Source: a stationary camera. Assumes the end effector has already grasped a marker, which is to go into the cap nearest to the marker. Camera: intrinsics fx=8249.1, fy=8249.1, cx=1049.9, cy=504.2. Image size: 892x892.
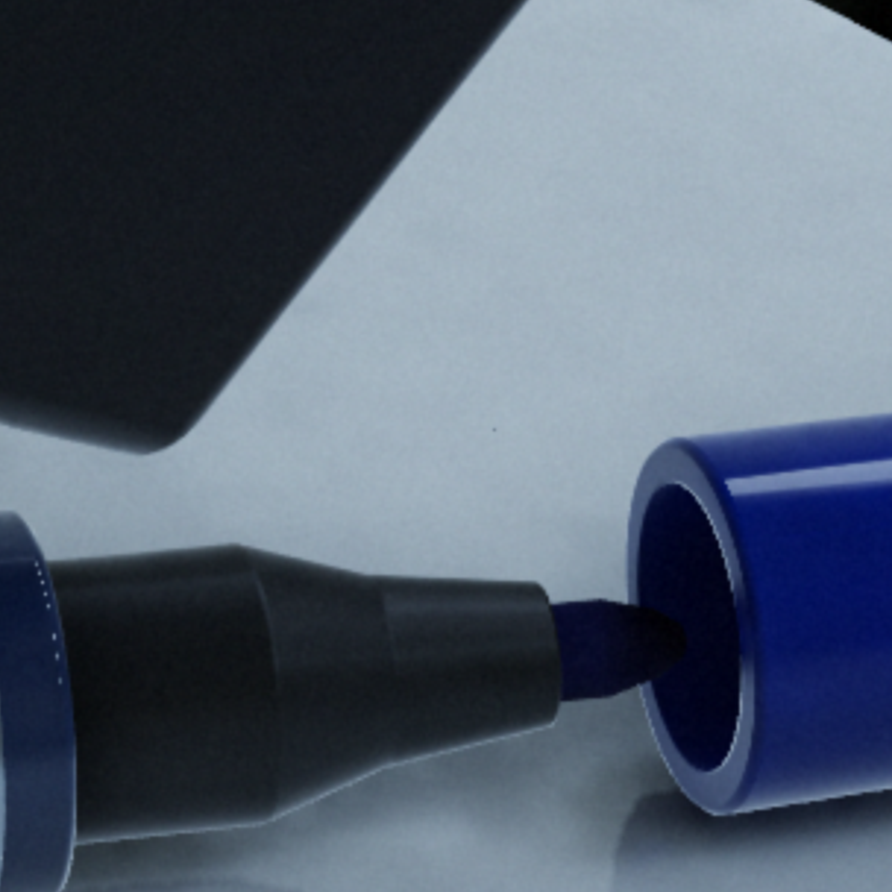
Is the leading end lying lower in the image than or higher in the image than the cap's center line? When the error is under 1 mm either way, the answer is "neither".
neither
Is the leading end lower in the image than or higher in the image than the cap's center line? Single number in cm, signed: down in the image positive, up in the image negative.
0.1
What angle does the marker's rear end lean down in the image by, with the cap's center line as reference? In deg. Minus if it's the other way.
-2
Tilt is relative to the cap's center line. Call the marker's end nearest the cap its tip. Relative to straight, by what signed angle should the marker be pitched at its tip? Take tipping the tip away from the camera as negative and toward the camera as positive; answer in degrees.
-4°
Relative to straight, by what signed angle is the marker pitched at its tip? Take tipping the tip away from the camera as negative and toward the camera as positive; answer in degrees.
+4°
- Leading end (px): [687, 639]
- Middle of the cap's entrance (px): [689, 627]
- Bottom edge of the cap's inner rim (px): [709, 772]
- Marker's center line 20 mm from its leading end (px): [268, 681]
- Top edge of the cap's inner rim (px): [669, 481]
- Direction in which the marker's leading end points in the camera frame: [0.95, -0.09, 0.31]
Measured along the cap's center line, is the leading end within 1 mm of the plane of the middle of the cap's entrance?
Yes
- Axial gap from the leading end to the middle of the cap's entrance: 0.0 cm
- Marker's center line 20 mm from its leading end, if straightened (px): [278, 695]
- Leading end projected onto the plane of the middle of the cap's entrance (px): [689, 639]
